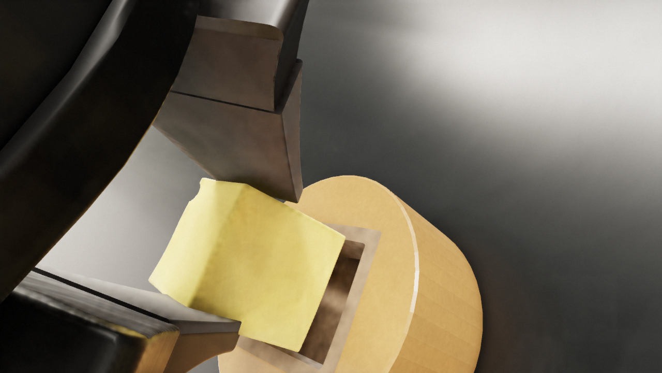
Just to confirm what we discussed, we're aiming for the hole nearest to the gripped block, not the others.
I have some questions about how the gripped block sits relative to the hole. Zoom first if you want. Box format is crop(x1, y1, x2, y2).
crop(160, 103, 430, 373)
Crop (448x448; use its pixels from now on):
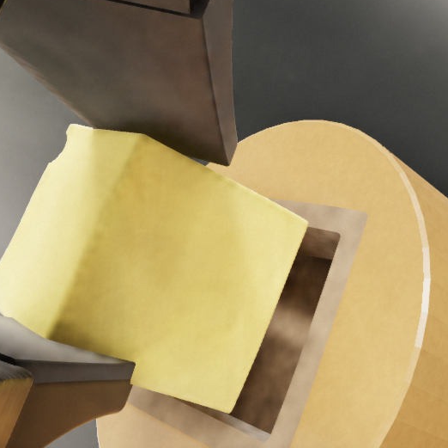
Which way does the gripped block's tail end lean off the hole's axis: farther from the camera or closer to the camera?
Farther
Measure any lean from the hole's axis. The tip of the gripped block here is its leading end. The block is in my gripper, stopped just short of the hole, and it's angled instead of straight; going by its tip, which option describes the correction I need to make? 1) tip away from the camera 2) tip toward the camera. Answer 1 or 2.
1
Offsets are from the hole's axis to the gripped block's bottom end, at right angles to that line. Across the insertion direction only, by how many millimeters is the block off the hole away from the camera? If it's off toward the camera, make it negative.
+1.2 mm
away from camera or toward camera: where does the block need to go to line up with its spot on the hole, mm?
toward camera, 1.2 mm
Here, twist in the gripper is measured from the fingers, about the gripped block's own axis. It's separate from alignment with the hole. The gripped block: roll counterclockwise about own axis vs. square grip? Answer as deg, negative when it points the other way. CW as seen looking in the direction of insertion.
-6
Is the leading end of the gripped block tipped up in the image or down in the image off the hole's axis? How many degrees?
Up, 2 degrees
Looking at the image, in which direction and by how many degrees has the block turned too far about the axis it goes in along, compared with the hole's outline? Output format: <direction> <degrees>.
clockwise 5
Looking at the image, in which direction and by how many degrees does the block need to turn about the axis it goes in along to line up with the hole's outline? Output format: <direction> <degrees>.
counterclockwise 5
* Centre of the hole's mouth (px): (237, 311)
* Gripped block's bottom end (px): (221, 293)
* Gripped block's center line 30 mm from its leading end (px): (78, 231)
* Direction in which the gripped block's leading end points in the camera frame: [0.72, 0.44, 0.53]
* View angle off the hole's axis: 49 degrees
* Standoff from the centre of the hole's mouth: 0.42 cm
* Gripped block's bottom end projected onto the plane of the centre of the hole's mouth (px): (237, 300)
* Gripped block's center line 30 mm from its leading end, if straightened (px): (89, 228)
